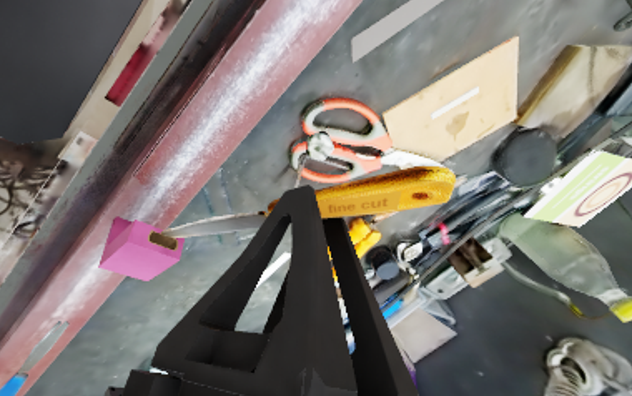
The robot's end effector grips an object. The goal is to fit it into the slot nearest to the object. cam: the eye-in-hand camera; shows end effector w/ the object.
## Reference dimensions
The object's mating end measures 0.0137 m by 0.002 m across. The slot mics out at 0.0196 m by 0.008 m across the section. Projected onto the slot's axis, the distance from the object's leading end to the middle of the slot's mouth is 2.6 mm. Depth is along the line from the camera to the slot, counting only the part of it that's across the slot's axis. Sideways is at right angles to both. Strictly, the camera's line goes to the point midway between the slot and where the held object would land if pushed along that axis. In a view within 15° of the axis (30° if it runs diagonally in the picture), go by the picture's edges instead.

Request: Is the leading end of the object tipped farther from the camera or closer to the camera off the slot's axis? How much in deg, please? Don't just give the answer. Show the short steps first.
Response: Leading end at (164, 234)
50 mm back along its center line: (205, 228)
If it were straight, that would be at (203, 203)
The difference has a component of 11.2 px closer to the camera
At about 1.28 px/mm, that's 11.2 / 1.28 = 8.8 mm
Its tail end leans asin(8.8 / 50) = 10° that way, so its leading end points farther from the camera
Answer: farther, 10°

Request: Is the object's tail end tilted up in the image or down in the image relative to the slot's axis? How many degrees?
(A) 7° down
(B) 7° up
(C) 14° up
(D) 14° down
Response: D
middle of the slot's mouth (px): (163, 240)
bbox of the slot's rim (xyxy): [148, 231, 177, 250]
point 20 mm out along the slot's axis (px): (178, 229)
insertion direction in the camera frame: [-0.72, 0.47, 0.52]
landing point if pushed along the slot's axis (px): (162, 236)
